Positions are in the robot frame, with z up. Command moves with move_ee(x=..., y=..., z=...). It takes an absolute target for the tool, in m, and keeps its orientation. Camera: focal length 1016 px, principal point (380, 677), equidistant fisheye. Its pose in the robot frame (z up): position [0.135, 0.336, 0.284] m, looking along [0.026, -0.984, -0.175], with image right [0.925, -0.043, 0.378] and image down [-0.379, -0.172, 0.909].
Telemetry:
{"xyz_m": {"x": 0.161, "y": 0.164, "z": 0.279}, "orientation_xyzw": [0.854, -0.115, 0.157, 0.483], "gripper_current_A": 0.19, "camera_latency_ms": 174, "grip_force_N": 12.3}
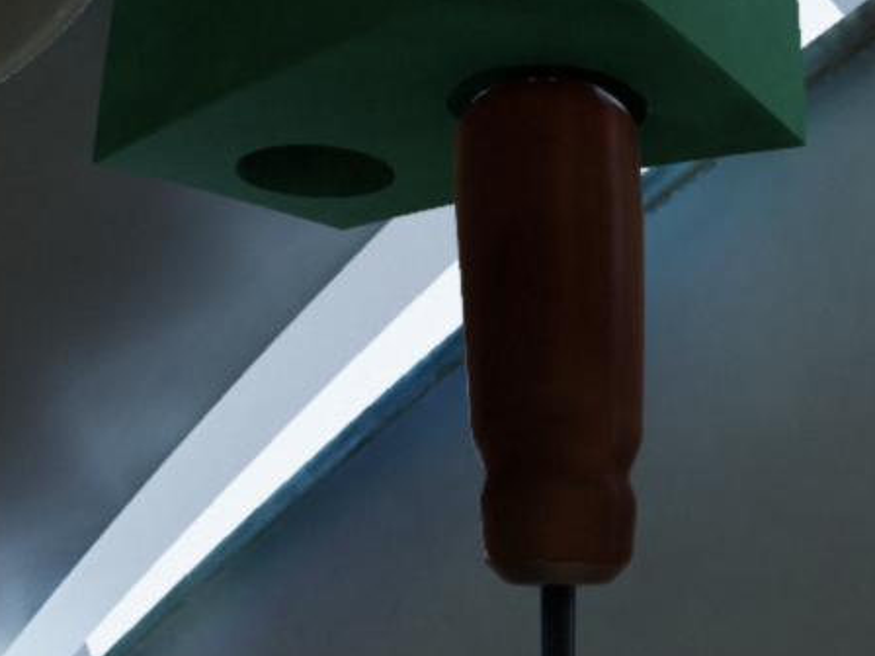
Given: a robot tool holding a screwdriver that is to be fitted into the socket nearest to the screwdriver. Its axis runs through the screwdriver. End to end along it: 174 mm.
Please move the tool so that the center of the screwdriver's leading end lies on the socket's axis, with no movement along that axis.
move_ee(x=0.163, y=0.159, z=0.278)
